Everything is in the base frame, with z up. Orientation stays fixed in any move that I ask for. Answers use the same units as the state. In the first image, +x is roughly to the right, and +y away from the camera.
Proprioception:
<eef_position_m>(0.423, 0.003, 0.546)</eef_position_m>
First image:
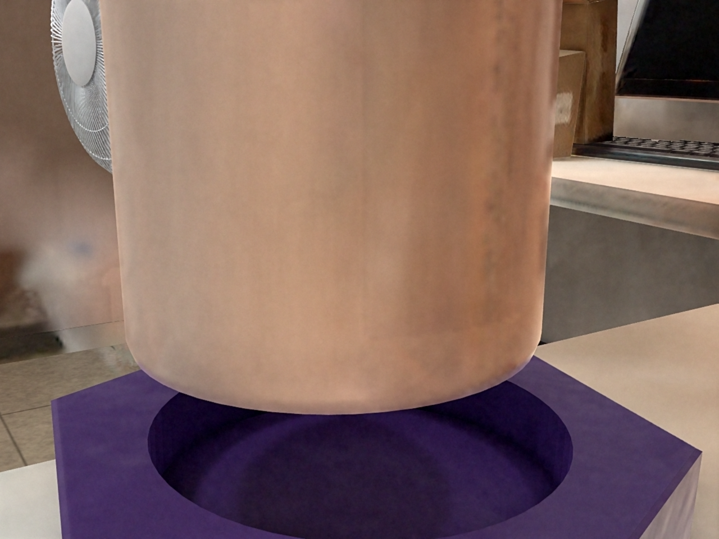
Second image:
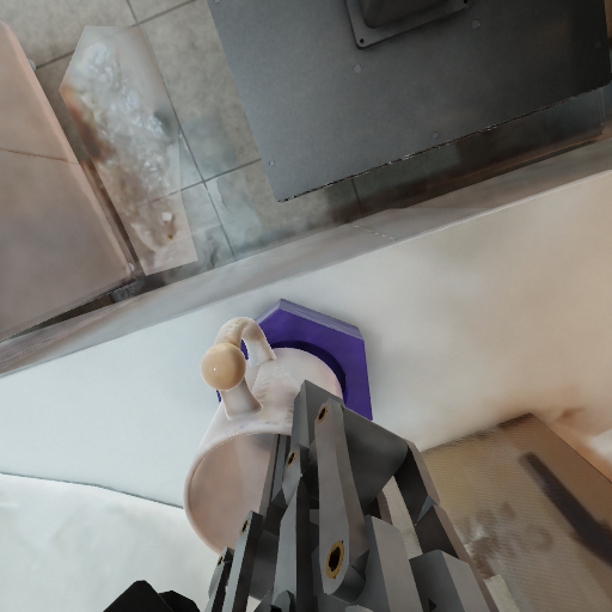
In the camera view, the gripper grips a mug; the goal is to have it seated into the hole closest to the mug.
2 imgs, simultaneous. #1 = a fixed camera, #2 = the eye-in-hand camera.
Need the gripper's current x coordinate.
0.423

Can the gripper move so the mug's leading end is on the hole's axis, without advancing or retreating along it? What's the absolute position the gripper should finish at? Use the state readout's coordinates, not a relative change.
(0.429, 0.000, 0.546)

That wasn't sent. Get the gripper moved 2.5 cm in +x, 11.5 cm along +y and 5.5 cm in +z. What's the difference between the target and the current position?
(0.025, 0.115, 0.055)
